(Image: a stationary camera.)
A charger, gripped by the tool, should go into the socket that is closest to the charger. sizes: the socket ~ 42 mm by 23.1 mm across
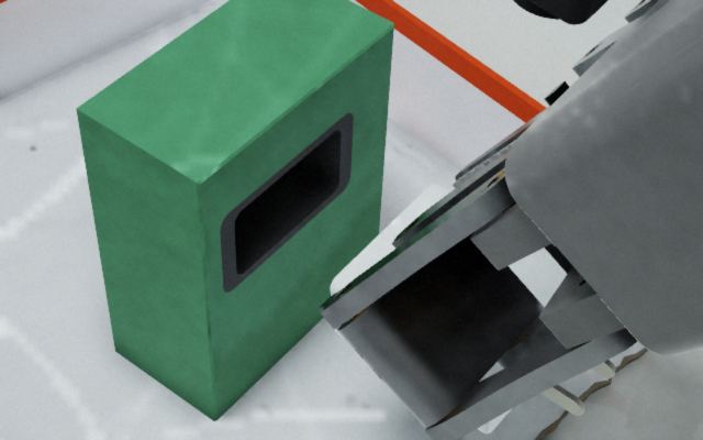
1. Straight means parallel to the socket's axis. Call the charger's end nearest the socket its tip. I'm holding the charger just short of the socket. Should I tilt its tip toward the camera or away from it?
Toward the camera.

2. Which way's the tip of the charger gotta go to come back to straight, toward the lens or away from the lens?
Toward

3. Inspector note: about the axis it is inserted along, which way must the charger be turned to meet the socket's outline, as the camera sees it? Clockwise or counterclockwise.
clockwise

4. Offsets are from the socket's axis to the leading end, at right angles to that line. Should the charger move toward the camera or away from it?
toward

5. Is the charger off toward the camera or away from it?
away

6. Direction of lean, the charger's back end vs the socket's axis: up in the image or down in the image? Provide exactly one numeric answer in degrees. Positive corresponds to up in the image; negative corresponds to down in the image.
-1

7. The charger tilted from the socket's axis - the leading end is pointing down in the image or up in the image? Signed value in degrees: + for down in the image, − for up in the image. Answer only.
-1

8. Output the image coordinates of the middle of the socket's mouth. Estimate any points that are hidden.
[289, 201]

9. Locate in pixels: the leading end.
[384, 256]

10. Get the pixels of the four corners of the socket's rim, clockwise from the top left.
[234, 216], [341, 125], [339, 188], [237, 278]

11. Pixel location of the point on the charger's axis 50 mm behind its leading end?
[550, 361]

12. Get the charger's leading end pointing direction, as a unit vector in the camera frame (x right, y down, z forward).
[-0.76, -0.47, 0.44]

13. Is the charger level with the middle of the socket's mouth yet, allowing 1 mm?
no

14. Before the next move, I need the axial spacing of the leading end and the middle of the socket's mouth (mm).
29.5 mm

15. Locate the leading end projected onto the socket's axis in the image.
[381, 256]

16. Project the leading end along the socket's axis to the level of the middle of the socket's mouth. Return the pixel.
[292, 201]

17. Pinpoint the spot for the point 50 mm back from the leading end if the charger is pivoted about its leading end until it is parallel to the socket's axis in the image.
[554, 358]
